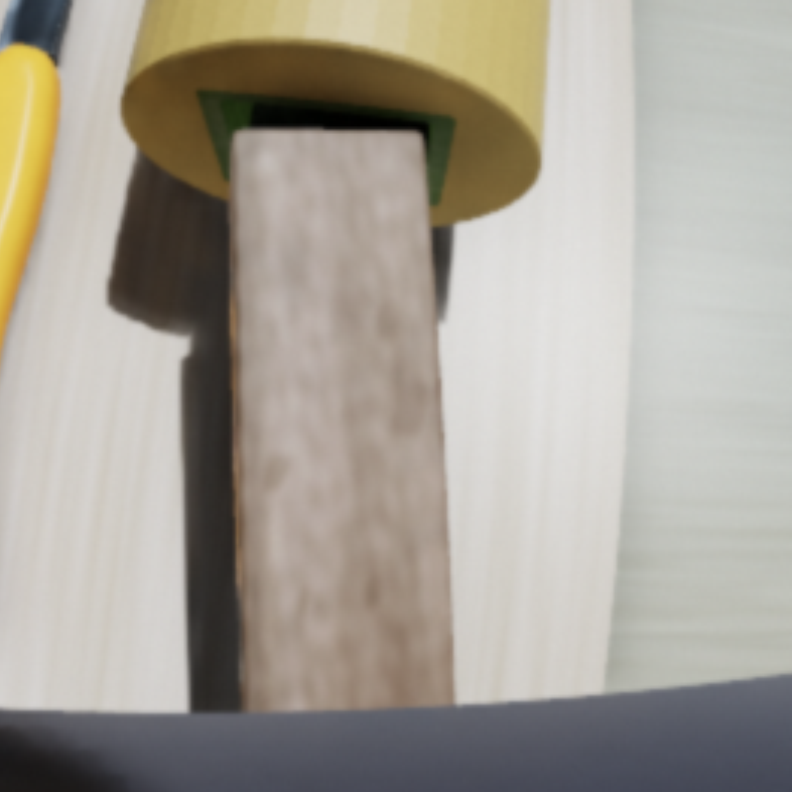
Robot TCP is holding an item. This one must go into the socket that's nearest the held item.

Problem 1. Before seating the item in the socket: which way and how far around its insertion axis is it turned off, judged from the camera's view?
clockwise 8°
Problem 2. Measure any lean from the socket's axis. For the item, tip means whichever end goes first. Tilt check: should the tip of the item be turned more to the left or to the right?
right
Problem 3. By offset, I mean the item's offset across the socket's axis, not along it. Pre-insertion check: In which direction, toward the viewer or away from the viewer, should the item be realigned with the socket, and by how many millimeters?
Away from the viewer, 8.1 mm
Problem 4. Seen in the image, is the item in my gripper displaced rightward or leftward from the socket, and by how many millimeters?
Leftward, 1.2 mm
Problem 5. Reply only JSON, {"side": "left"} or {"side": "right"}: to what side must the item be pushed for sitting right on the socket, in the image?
{"side": "right"}
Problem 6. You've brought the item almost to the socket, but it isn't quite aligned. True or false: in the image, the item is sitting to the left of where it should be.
True
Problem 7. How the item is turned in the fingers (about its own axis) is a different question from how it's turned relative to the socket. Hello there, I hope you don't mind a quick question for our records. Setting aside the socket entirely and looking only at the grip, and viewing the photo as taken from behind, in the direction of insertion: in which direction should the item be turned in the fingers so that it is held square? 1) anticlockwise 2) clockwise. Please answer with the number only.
1
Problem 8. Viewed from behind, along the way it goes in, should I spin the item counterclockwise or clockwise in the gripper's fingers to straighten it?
counterclockwise
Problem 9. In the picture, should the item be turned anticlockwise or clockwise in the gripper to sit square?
anticlockwise
